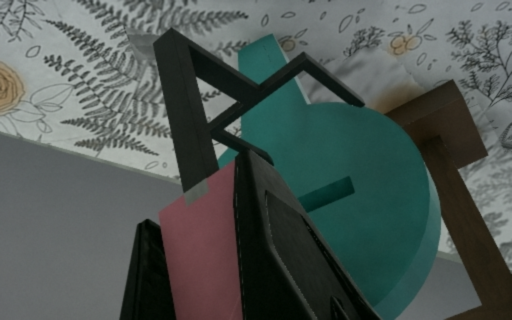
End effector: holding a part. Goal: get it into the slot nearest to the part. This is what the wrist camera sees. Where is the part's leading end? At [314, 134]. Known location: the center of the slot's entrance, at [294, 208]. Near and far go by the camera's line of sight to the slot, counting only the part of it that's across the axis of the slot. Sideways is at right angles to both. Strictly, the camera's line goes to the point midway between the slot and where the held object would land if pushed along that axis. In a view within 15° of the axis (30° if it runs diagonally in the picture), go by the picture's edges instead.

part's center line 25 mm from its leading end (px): [275, 110]
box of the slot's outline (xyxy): [238, 175, 355, 240]
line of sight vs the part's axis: 40°
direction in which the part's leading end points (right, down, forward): [0.62, 0.31, 0.73]
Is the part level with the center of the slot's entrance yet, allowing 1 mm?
no
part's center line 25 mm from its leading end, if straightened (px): [287, 95]
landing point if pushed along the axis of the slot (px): [335, 164]
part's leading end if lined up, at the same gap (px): [270, 181]
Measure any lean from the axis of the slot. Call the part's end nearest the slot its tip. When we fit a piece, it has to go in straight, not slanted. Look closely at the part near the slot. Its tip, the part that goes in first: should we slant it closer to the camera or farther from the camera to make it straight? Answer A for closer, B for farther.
A
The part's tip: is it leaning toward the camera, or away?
away
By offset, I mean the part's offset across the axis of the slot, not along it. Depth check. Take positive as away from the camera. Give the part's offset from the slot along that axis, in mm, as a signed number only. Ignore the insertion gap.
+4.8
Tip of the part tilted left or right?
Right
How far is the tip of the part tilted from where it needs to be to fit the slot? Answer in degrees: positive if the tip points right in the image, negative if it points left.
+15°
